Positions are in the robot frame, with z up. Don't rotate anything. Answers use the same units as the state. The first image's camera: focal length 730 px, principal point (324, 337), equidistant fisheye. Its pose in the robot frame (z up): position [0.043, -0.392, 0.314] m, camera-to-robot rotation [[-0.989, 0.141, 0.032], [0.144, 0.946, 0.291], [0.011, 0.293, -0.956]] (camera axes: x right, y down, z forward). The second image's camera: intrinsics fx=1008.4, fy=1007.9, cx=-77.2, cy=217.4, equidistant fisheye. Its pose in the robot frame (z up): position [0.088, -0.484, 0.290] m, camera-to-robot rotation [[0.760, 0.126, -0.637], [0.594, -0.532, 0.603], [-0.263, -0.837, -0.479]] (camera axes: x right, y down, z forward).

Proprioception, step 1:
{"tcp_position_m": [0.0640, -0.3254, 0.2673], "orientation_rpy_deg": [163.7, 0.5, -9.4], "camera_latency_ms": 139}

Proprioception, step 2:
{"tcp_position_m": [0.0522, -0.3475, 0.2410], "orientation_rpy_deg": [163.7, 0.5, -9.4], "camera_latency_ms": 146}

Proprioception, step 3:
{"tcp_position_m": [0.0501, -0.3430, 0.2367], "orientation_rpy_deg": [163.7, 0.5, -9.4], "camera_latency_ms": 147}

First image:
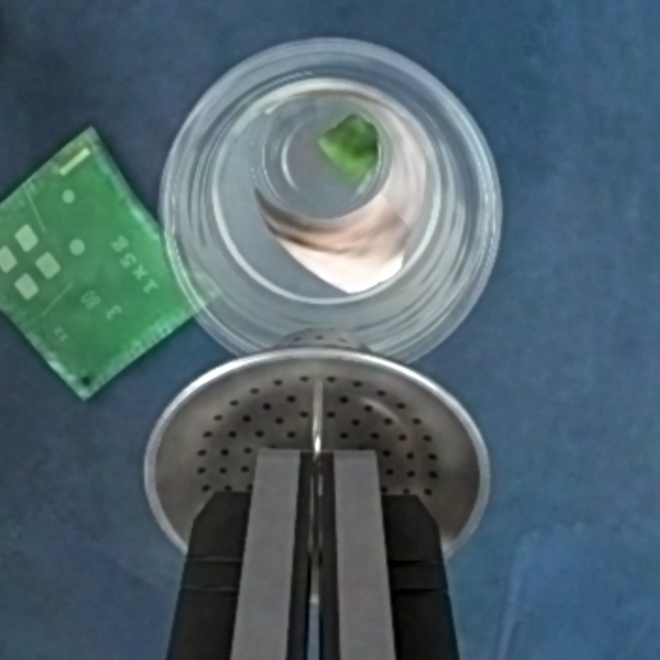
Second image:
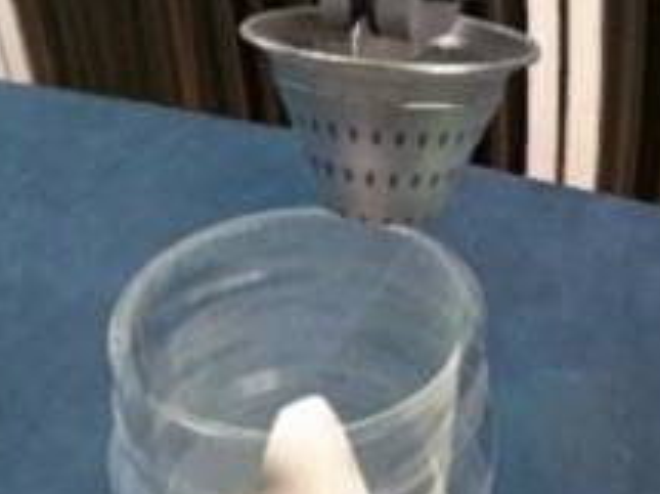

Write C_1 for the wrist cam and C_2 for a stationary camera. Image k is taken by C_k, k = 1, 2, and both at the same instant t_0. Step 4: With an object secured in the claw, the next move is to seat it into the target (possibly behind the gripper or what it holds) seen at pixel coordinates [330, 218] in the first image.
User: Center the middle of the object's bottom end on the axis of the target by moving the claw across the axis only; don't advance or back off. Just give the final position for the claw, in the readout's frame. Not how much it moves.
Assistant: [0.0446, -0.3683, 0.2367]

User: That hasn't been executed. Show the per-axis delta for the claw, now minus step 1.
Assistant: [-0.0139, -0.0176, -0.0306]
